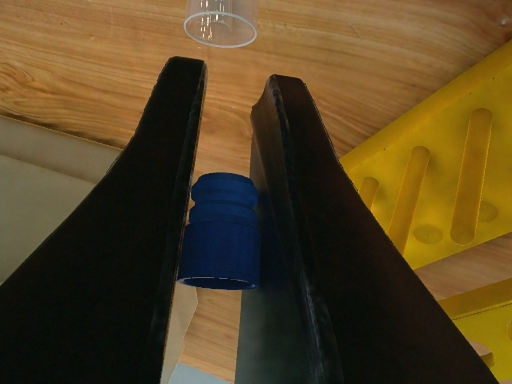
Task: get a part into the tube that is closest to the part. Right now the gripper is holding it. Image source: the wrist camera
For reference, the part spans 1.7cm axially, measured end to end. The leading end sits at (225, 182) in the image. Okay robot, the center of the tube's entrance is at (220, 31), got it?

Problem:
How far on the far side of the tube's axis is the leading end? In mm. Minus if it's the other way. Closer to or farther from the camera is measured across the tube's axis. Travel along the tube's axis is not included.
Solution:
4
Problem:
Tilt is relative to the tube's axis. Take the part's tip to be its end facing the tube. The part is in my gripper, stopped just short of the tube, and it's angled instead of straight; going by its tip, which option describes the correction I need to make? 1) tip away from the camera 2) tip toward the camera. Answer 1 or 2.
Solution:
2
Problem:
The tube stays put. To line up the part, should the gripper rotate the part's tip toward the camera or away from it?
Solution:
Rotate the tip 10° toward the camera.
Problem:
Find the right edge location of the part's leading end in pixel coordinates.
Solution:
(258, 185)
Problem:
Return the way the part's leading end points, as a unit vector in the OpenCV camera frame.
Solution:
[0.05, -0.95, 0.32]
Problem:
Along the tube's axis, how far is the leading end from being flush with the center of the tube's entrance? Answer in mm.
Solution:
24 mm
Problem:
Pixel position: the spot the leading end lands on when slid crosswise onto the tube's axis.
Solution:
(207, 176)
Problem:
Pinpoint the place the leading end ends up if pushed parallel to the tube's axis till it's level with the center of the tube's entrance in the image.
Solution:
(237, 44)
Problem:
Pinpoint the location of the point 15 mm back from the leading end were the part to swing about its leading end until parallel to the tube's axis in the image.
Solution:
(217, 274)
